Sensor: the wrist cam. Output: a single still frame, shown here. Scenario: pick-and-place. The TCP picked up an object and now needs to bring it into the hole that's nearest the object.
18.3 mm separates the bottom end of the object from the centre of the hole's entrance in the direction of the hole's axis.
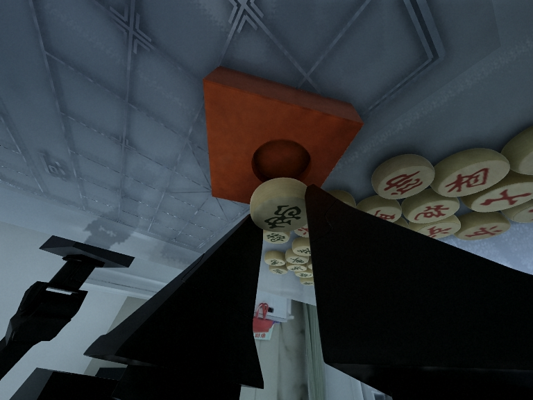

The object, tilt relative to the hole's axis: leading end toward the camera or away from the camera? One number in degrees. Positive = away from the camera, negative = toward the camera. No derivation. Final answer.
1
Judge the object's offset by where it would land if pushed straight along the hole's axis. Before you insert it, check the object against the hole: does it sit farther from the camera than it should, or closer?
Farther
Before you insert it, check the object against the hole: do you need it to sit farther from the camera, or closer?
Closer
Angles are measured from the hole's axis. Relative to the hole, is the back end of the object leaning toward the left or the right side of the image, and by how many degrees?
Toward the right side, 7 degrees
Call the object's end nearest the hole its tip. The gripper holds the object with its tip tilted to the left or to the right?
The tip is tilted to the left.
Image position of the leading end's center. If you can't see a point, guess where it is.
(280, 198)
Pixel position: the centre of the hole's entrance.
(280, 166)
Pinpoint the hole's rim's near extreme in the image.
(282, 139)
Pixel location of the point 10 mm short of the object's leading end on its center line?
(282, 212)
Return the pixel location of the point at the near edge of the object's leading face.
(282, 176)
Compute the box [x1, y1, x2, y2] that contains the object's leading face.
[251, 176, 310, 215]
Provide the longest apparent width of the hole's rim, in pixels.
60 px
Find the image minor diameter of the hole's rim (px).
48 px
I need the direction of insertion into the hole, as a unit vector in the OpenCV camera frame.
[0.10, -0.76, 0.64]
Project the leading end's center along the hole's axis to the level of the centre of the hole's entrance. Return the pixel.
(282, 178)
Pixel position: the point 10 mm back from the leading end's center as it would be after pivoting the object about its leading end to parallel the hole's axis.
(280, 212)
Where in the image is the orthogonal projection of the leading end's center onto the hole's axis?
(279, 187)
